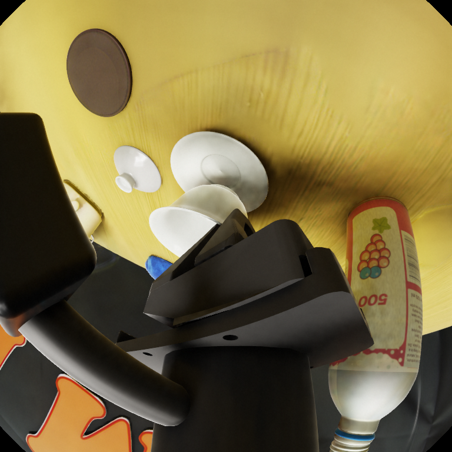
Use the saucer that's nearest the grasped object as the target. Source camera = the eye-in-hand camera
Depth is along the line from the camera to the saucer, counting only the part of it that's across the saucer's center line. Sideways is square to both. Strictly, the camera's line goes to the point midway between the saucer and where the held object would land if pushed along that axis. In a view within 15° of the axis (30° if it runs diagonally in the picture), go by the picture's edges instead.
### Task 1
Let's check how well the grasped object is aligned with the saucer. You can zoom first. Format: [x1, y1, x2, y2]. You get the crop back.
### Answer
[160, 90, 350, 280]
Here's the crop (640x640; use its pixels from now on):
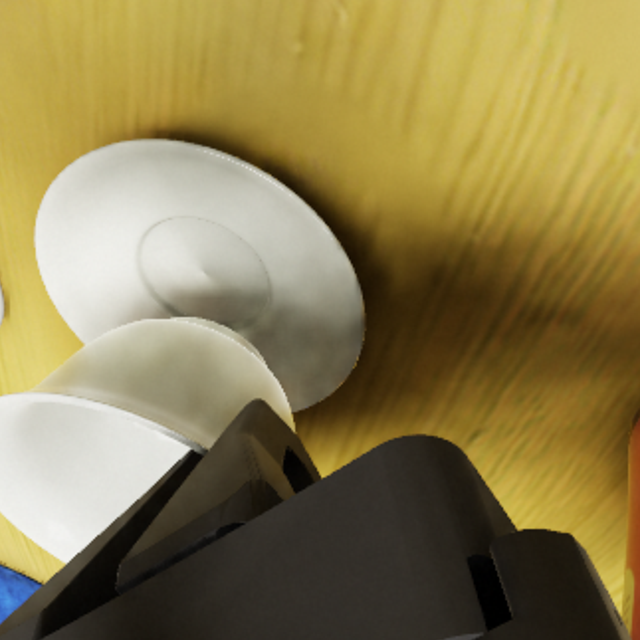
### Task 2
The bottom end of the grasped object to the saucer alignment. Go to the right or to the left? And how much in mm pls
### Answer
13.1 mm left
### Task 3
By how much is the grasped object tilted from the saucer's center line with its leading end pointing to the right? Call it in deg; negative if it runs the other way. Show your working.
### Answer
Leading end at (206, 367)
30 mm back along its center line: (164, 452)
If it were straight, that would be at (162, 452)
The difference has a component of 1.7 px to the right
At about 4.08 px/mm, that's 1.7 / 4.08 = 0.4 mm
Its tail end leans asin(0.4 / 30) = 1° that way, so its leading end points to the left
=> -1
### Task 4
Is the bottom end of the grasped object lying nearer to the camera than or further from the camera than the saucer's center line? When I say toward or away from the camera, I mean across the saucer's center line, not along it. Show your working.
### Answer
Leading end at (206, 367), saucer at (187, 299)
Gap along the axis ≈ 5.8 mm
Pushed straight in, it lands at (214, 352)
Its miss has a component of 33.7 px further from the camera
Scale that way ≈ 2.48 px/mm
Offset = 33.7 / 2.48 = 13.6 mm
=> further
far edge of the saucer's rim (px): (144, 384)
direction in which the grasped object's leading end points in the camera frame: [0.34, -0.77, 0.54]
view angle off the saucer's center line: 47 degrees
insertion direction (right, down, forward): [0.35, -0.77, 0.54]
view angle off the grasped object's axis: 51 degrees
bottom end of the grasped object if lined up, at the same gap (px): (179, 313)
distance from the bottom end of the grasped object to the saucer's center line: 18.9 mm
